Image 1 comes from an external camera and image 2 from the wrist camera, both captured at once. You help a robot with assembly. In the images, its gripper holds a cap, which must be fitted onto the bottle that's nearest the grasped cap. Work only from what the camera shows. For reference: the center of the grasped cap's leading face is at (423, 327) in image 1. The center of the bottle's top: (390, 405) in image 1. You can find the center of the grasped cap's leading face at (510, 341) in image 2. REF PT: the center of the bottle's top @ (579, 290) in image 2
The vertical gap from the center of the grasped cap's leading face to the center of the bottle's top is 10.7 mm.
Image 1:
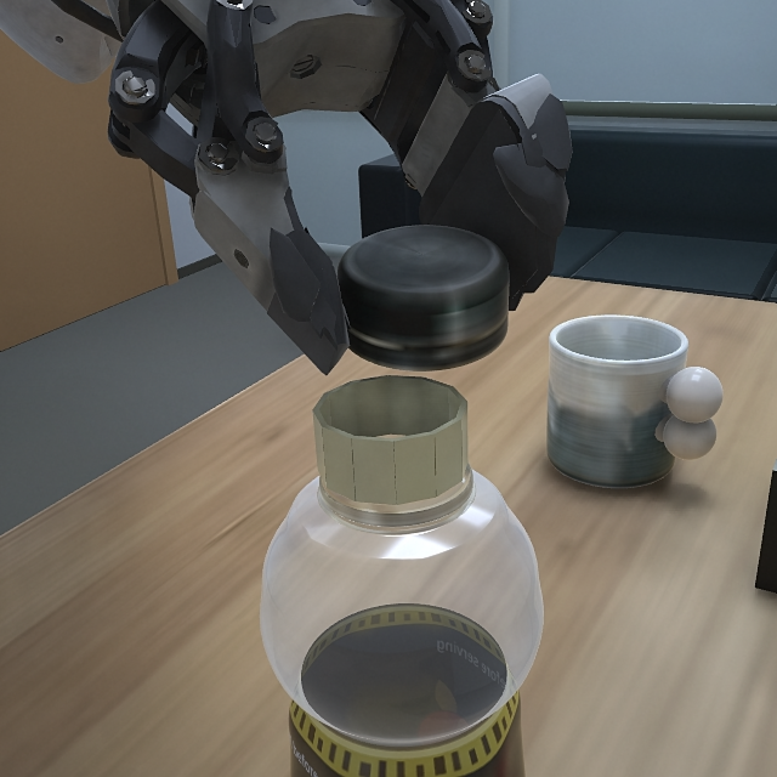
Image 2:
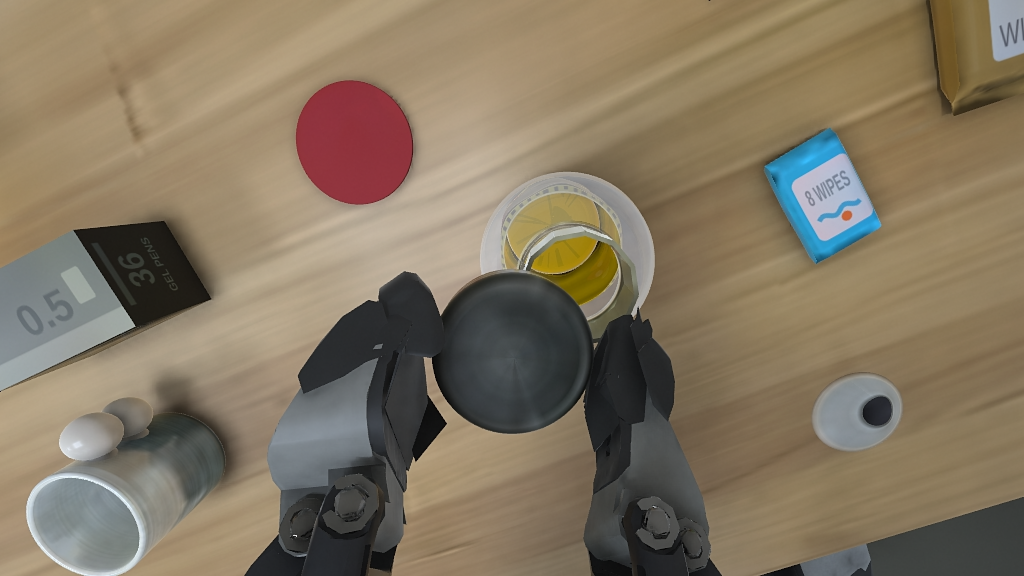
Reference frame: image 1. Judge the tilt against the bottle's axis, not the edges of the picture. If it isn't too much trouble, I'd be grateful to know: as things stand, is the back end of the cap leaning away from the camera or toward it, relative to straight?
Toward
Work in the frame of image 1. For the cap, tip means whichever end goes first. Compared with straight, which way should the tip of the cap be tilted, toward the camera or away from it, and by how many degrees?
Toward the camera, 10°
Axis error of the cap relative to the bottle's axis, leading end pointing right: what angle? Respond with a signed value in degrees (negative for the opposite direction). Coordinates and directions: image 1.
0
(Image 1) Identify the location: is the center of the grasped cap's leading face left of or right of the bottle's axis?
Right
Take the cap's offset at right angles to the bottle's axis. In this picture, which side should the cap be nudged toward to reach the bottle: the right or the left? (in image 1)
It should be nudged toward the left.
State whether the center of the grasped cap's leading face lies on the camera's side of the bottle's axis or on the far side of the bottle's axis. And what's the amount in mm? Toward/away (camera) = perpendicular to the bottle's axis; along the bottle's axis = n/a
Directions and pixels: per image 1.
Far side, 22.1 mm
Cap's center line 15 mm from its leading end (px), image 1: (422, 272)
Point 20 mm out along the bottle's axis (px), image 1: (386, 323)
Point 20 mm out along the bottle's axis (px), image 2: (586, 308)
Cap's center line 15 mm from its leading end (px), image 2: (513, 353)
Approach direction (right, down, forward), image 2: [0.05, -0.23, 0.97]
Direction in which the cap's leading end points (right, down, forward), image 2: [-0.05, -0.09, 1.00]
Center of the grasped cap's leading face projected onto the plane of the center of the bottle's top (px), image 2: (512, 329)
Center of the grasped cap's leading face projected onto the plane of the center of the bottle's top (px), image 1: (424, 367)
